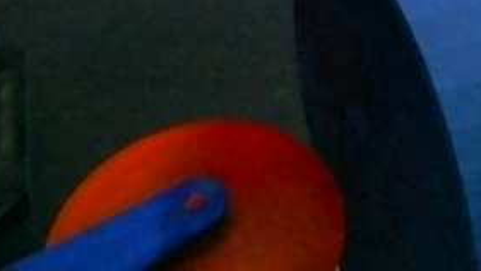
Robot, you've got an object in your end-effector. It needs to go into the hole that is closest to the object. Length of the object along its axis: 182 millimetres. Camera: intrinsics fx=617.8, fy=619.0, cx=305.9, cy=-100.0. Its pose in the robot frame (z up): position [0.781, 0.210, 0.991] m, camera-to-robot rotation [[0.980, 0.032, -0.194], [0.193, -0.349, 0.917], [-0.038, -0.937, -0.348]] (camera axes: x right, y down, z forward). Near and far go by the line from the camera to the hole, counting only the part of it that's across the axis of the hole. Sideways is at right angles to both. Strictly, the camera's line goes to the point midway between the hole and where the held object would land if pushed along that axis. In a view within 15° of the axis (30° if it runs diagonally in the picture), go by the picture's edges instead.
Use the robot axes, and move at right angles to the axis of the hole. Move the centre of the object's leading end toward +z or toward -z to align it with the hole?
+z
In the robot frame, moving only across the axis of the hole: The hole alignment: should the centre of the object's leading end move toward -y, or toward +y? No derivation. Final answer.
-y
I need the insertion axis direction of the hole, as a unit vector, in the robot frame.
[0.87, 0.49, 0.00]
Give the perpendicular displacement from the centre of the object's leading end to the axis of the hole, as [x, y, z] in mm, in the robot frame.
[4.6, -8.1, 15.3]
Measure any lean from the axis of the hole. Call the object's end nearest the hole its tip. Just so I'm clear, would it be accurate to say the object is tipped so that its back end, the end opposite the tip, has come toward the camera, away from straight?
Yes
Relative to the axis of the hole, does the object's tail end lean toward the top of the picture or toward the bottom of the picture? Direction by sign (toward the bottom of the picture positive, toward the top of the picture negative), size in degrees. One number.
6.0
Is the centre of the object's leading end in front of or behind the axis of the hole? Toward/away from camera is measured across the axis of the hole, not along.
behind
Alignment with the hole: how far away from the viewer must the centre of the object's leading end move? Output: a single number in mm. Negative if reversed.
-17
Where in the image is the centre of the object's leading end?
(327, 170)
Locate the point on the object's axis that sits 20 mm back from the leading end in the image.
(244, 205)
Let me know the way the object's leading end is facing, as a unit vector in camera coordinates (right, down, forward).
[0.90, -0.20, 0.39]
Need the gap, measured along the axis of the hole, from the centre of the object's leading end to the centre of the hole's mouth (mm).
3 mm
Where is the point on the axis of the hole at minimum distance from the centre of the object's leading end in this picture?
(341, 142)
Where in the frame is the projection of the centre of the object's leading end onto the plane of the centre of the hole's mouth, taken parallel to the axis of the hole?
(341, 166)
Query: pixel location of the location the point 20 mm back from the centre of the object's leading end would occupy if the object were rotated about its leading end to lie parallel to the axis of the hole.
(240, 195)
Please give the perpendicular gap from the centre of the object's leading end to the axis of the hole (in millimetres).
18 mm
